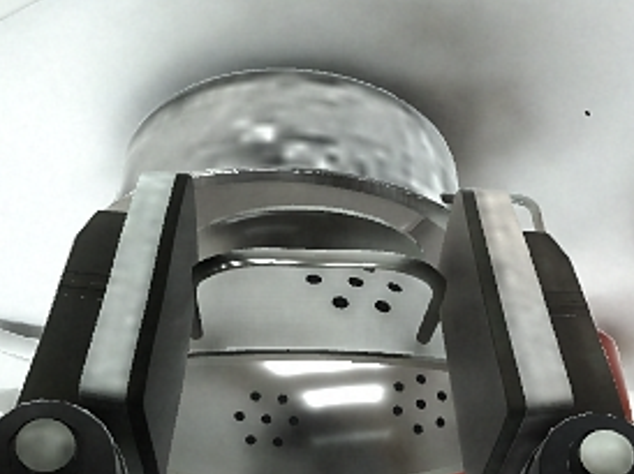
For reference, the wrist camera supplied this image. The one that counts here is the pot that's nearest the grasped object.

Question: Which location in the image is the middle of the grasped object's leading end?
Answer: [301, 272]
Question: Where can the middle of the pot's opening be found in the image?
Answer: [285, 292]
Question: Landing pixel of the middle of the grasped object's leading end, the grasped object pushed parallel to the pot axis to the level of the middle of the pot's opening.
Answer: [301, 259]
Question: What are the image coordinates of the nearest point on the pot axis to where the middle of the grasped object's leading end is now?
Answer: [284, 305]
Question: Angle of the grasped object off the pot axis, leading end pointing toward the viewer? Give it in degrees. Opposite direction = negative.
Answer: 1.5
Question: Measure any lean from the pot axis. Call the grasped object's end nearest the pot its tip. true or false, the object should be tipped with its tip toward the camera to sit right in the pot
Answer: false
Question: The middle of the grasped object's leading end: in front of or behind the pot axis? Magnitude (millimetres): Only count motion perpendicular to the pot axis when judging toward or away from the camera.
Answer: in front, 16.5 mm
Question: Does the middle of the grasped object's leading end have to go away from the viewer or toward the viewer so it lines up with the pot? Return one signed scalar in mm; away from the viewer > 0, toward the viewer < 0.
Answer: 16.5
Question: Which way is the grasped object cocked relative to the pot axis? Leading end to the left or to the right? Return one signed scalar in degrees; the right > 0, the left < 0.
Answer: -1.1
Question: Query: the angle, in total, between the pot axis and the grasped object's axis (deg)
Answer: 1.9°
